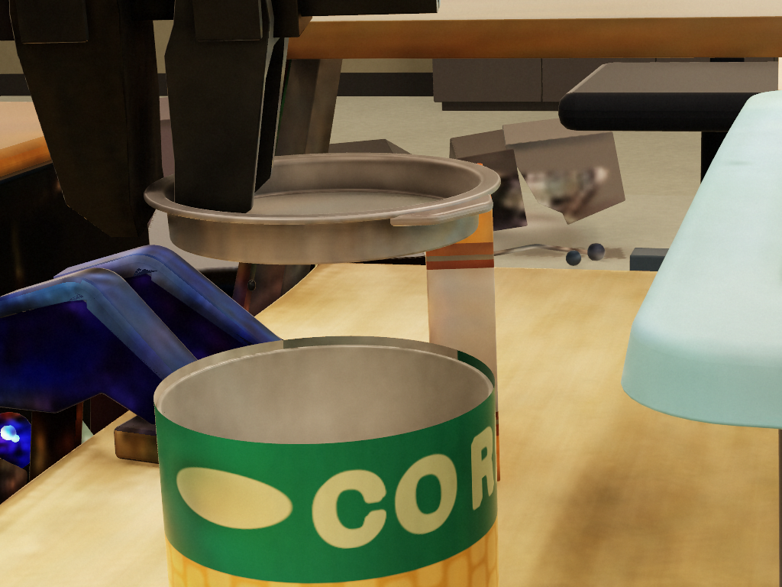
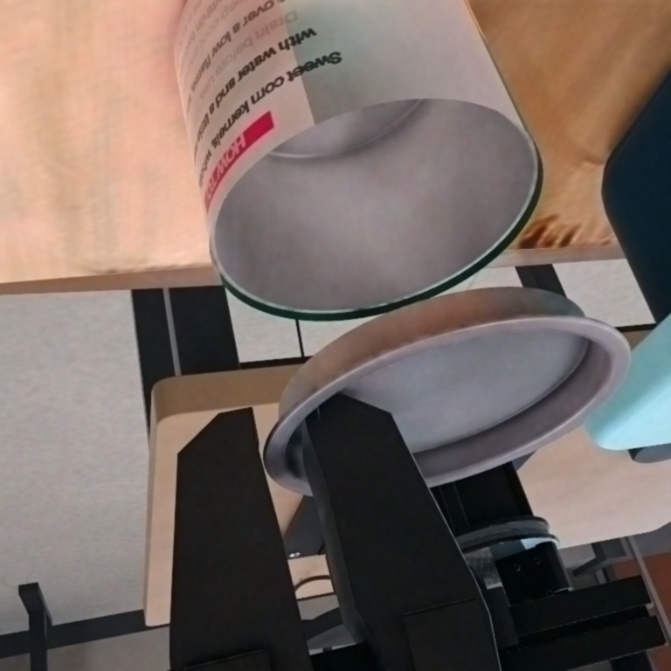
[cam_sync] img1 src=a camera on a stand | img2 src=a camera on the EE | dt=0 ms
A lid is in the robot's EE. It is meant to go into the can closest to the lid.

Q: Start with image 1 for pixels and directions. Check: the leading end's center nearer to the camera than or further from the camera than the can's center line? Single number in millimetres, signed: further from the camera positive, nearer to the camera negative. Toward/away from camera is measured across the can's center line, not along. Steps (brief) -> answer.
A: Image 1: leading end at (323, 229), can at (325, 393)
Image 2: leading end at (431, 380), can at (376, 221)
Let g be the gap along the axis, d the offset away from image 1's camera, and s the offset to the right in image 1
s ≈ 1.3 mm
In image 1 it looks 30.1 mm out along the axis: 0.95 g + 0.32 d = 30.1
In image 2 it looks 29.9 mm out along the axis: 0.81 g - 0.58 d + 0.07 s = 29.9
Solving: g = 33.3 mm, d = -4.9 mm
Answer: -4.9
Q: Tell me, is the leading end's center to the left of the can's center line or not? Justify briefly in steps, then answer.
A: Leading end at (323, 229), can at (325, 393)
Gap along the axis ≈ 33.3 mm
Pushed straight in, it lands at (332, 401)
Its miss has a component of 6.7 px to the right
Scale that way ≈ 5.25 px/mm
Offset = 6.7 / 5.25 = 1.3 mm
Answer: no
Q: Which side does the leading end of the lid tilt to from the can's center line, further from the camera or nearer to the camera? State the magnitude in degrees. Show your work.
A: Leading end at (323, 229)
10 mm back along its center line: (321, 175)
If it were straight, that would be at (321, 175)
The difference has a component of 0.1 px further from the camera
At about 1.0 px/mm, that's 0.1 / 1.0 = 0.1 mm
Its rear end leans asin(0.1 / 10) = 1° that way, so its leading end points nearer to the camera
Answer: 1° nearer
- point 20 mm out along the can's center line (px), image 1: (320, 293)
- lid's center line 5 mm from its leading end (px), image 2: (439, 405)
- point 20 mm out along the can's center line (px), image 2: (403, 307)
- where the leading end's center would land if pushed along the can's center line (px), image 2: (384, 233)
